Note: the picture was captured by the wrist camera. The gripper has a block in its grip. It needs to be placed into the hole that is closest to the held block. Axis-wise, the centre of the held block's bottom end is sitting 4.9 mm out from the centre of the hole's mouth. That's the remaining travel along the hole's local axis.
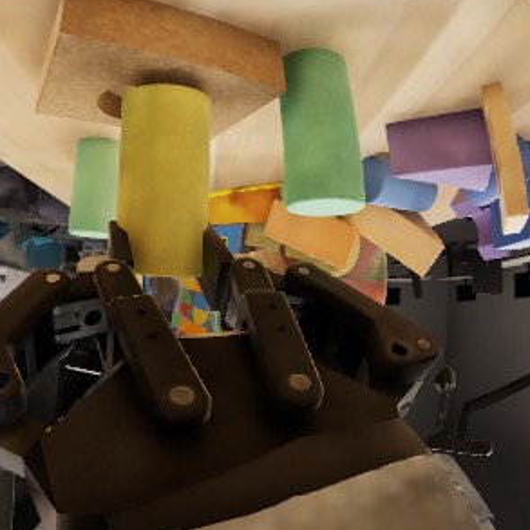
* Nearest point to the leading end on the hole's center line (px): [137, 115]
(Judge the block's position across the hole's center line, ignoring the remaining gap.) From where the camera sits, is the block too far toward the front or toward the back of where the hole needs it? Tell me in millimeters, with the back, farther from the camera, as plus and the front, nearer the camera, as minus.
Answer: -18.2 mm
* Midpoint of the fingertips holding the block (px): [157, 239]
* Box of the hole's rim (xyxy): [96, 86, 179, 122]
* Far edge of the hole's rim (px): [138, 122]
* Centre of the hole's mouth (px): [138, 105]
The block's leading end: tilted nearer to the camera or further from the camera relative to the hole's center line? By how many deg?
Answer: 8° nearer
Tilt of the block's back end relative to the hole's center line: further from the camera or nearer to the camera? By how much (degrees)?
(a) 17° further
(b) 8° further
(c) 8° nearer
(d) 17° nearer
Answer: b
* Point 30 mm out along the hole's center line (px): [135, 165]
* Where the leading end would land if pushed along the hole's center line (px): [166, 89]
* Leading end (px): [166, 98]
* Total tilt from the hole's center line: 8°
